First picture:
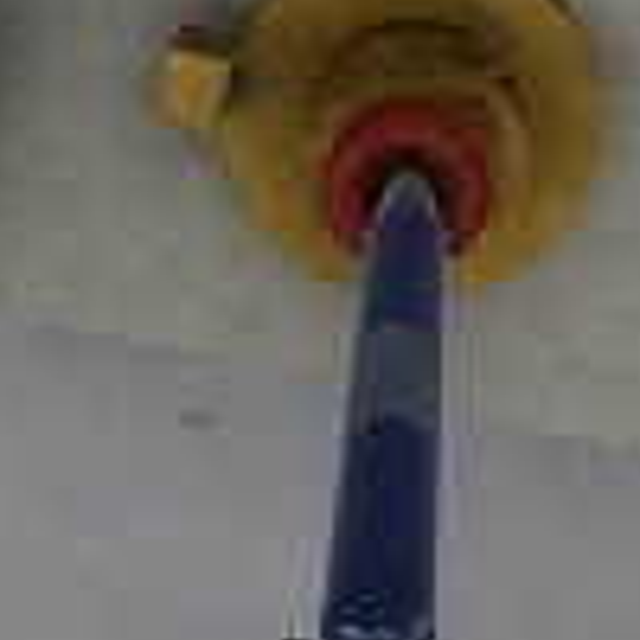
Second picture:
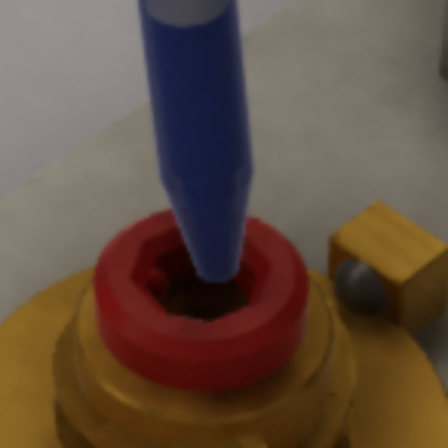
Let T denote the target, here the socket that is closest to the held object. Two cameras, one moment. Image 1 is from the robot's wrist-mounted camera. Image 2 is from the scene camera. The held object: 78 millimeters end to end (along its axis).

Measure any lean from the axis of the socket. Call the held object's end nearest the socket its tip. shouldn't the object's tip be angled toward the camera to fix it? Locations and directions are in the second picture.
no

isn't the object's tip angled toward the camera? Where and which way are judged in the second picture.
yes

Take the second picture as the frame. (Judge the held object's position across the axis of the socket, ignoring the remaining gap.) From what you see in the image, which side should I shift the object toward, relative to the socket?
The left

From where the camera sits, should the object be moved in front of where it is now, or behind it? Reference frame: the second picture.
behind

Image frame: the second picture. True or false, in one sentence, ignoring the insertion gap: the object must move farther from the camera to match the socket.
True, it must move farther from the camera.

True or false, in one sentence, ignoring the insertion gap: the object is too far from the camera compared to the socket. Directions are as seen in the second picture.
False, it is not too far from the camera.

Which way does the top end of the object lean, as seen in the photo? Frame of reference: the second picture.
Left
